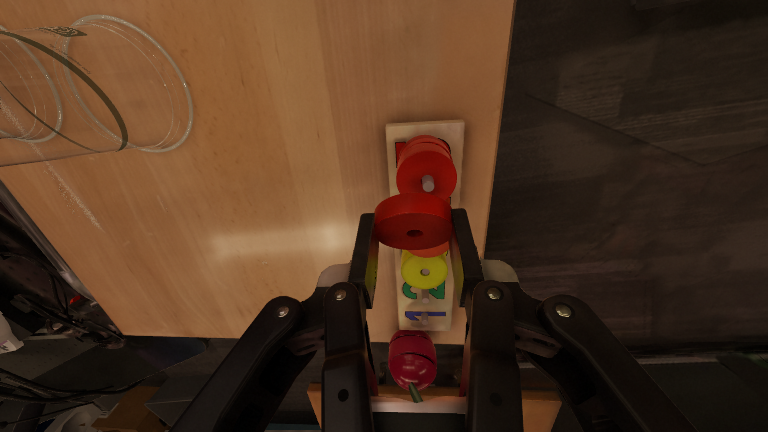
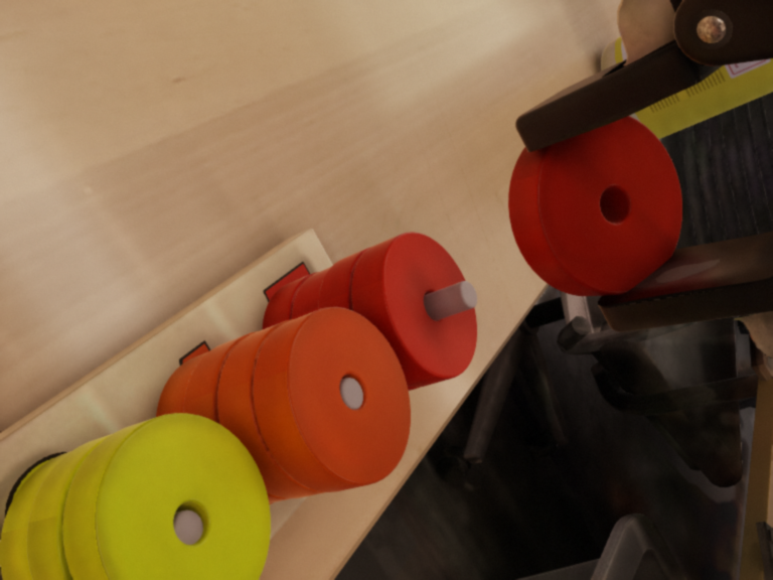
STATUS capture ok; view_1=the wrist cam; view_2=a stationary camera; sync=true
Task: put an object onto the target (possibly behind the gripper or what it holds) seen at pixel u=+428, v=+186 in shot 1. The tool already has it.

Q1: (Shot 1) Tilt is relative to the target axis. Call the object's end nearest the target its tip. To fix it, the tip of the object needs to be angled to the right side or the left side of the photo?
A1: It needs to be angled to the left side.
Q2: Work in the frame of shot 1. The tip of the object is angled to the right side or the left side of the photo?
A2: It is angled to the right side.
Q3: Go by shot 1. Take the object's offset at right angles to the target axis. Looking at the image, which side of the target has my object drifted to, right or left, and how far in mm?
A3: Left, 9.3 mm
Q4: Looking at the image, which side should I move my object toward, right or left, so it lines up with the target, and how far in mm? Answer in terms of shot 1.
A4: Right, 9.3 mm
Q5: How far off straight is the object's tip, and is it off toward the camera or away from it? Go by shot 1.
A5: 30°, toward the camera
